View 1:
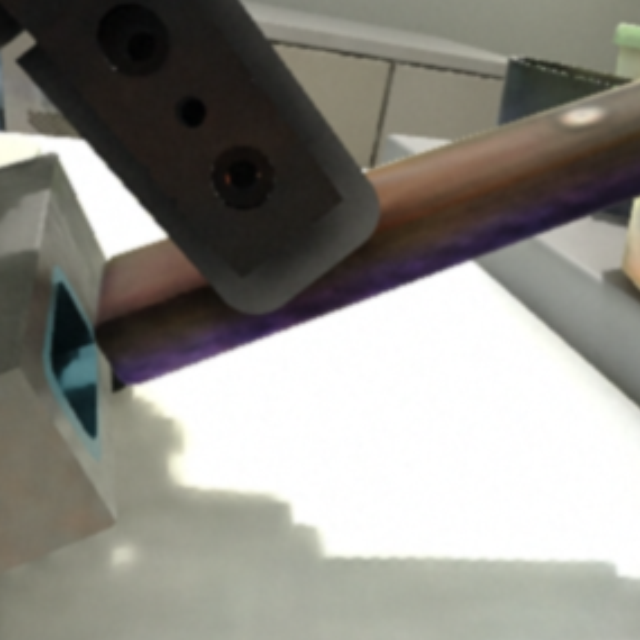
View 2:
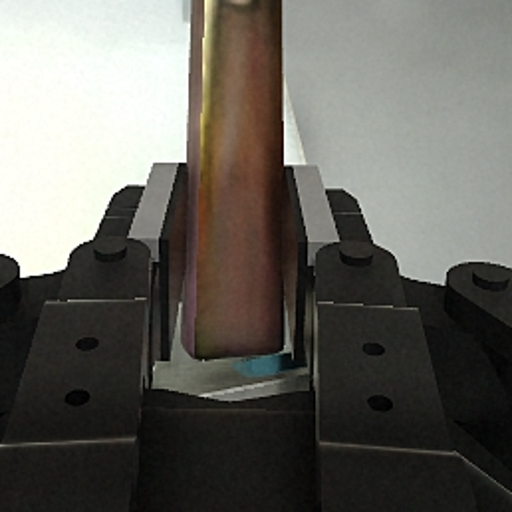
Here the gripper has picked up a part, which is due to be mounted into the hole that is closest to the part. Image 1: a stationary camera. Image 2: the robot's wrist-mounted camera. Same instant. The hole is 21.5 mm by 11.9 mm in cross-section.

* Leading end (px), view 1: (108, 322)
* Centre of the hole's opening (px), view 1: (76, 355)
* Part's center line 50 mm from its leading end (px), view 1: (437, 206)
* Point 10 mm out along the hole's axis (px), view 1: (159, 325)
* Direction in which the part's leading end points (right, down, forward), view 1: [-0.94, 0.34, -0.09]
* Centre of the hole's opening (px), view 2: (298, 359)
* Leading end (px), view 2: (232, 353)
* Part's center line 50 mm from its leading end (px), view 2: (236, 110)
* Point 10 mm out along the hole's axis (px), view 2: (293, 309)
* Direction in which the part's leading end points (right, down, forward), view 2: [-0.01, 1.00, -0.07]
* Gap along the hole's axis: 2.3 mm
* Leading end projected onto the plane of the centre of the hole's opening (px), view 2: (233, 365)
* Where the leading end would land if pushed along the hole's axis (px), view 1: (91, 328)
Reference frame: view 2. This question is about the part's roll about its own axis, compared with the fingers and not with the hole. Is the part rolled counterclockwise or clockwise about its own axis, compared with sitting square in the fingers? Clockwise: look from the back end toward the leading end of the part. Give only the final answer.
Counterclockwise
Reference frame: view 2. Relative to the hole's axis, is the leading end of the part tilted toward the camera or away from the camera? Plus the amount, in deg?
Away, 2°
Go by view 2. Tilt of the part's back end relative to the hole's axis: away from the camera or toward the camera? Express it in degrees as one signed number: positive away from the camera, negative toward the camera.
-2
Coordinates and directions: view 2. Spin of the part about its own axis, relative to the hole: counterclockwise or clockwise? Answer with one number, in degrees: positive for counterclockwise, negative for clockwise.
2
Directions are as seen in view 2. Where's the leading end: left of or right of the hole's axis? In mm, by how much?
Left, 13.3 mm
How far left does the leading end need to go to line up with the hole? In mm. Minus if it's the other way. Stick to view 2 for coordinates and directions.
-13.3
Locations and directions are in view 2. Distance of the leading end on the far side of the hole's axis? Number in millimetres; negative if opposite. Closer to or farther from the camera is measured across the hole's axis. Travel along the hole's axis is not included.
0.2
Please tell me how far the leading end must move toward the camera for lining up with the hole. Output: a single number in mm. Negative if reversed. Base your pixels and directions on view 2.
0.2
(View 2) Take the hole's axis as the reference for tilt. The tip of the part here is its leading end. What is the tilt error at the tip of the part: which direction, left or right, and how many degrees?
Left, 6°
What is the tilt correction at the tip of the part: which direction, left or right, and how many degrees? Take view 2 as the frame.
Right, 6°
